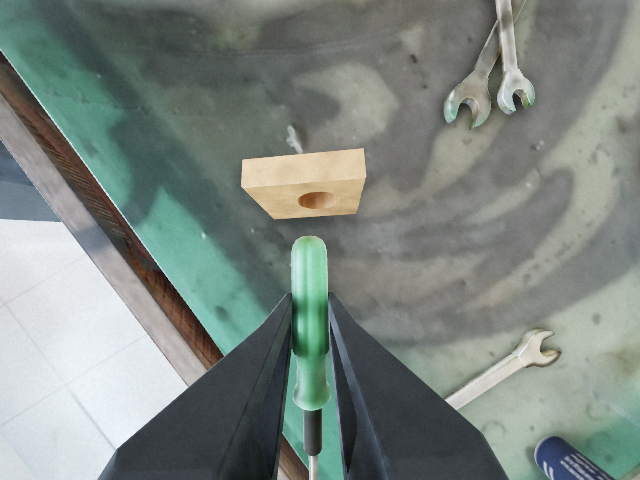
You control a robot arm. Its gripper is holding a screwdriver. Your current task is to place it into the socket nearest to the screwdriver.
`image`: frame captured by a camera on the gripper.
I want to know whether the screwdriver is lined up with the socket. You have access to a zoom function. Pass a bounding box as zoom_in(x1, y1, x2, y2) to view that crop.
zoom_in(180, 120, 410, 350)
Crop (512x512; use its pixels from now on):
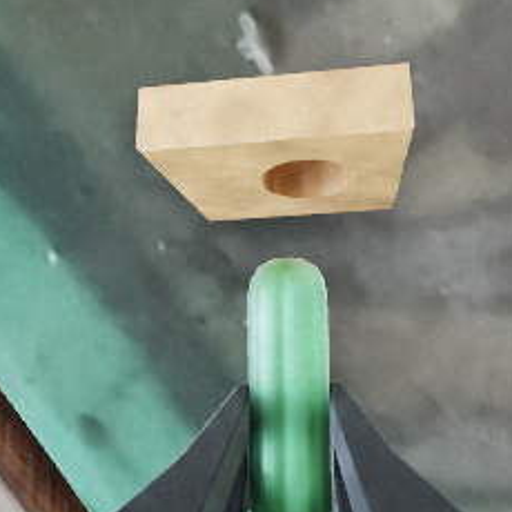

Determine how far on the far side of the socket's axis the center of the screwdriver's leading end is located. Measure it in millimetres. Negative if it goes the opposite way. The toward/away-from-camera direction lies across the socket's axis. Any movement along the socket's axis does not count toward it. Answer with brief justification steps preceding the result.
Leading end at (287, 258), socket at (308, 180)
Gap along the axis ≈ 19.6 mm
Pushed straight in, it lands at (285, 184)
Its miss has a component of 3.3 px further from the camera
Scale that way ≈ 1.58 px/mm
Offset = 3.3 / 1.58 = 2.1 mm
=> 2.1

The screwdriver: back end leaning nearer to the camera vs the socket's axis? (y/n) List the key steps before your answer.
Leading end at (287, 258)
50 mm back along its center line: (291, 468)
If it were straight, that would be at (293, 474)
The difference has a component of 5.7 px further from the camera
At about 1.09 px/mm, that's 5.7 / 1.09 = 5.2 mm
Its back end leans asin(5.2 / 50) = 6° that way, so its leading end points nearer to the camera
=> No

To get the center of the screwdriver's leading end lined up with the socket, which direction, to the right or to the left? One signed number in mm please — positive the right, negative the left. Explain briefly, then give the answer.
Leading end at (287, 258), socket at (308, 180)
Gap along the axis ≈ 19.6 mm
Pushed straight in, it lands at (285, 184)
Its miss has a component of 23.1 px to the left
Scale that way ≈ 3.9 px/mm
Offset = 23.1 / 3.9 = 5.9 mm
=> 5.9

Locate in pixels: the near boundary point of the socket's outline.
(308, 159)

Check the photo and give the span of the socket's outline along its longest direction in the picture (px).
94 px

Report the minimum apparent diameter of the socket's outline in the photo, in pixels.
38 px

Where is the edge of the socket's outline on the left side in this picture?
(260, 182)

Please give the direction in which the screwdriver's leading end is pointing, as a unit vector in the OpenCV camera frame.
[-0.03, -0.99, 0.11]
